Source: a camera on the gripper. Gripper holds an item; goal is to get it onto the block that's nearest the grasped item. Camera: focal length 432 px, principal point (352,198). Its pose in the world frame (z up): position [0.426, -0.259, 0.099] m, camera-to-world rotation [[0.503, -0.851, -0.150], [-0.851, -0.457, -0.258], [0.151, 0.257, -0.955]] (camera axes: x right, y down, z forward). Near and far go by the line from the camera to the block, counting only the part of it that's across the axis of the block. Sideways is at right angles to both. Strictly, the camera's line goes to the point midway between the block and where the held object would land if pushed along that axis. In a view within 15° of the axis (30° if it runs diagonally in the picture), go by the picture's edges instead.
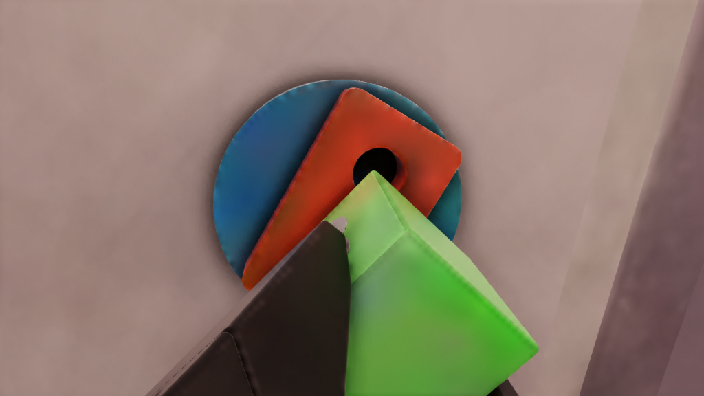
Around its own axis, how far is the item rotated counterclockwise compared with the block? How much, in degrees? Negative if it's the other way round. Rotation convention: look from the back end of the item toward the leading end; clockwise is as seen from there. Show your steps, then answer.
Across its leading end, its midline runs from (324,312) to (424,215)
Matched to the block, that would run from (336,319) to (411,206)
So it's rolled about 13° clockwise
Answer: -13
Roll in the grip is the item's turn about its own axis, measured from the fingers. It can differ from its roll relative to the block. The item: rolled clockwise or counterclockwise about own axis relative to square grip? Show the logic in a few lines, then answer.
Across its leading end, its midline runs from (324,312) to (424,215)
Square in the fingers, that would run from (326,313) to (422,213)
So it's rolled about 2° clockwise
Answer: Clockwise
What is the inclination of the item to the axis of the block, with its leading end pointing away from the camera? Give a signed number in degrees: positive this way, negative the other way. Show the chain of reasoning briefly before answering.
Leading end at (372,265)
20 mm back along its center line: (393,329)
If it were straight, that would be at (400,321)
The difference has a component of 4.9 px away from the camera
At about 5.93 px/mm, that's 4.9 / 5.93 = 0.8 mm
Its back end leans asin(0.8 / 20) = 2° that way, so its leading end points towards the camera
Answer: -2
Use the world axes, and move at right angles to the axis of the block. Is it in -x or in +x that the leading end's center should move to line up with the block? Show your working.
Move right ≈ 0.2 mm, along [0.82, -0.57, 0.00]
Move away from the camera ≈ -8.9 mm, along [-0.57, -0.82, 0.00]
x: 0.2 × 0.82 + -8.9 × -0.57 = 5.2 mm
Answer: +x
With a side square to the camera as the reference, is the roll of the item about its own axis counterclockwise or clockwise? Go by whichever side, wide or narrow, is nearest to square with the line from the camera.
Counterclockwise
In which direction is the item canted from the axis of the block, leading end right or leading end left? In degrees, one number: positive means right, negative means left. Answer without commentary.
4
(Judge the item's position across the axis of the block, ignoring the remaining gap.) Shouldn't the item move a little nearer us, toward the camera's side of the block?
Yes
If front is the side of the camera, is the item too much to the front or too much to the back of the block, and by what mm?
Too much to the back, 8.9 mm.
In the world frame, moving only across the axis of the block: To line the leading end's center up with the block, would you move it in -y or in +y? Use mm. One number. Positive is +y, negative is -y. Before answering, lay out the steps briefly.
Move right ≈ 0.2 mm, along [0.82, -0.57, 0.00]
Move away from the camera ≈ -8.9 mm, along [-0.57, -0.82, 0.00]
y: 0.2 × -0.57 + -8.9 × -0.82 = 7.2 mm
Answer: 7.2
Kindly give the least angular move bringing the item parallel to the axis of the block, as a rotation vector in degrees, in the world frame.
[0, 5, 0]
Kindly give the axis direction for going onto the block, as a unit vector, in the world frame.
[0.00, 0.00, -1.00]
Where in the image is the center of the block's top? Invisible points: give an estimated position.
(352,220)
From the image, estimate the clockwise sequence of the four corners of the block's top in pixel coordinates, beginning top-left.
(351,81), (469,153), (352,339), (235,287)
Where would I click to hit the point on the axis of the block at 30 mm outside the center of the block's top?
(389,295)
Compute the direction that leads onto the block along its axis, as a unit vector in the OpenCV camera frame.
[-0.15, -0.26, 0.95]
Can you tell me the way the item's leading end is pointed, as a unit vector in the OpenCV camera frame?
[-0.10, -0.32, 0.94]
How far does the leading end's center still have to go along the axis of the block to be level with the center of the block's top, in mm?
2.8 mm
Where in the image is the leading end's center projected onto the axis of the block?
(354,225)
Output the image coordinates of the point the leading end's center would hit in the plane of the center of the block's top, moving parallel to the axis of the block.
(370,259)
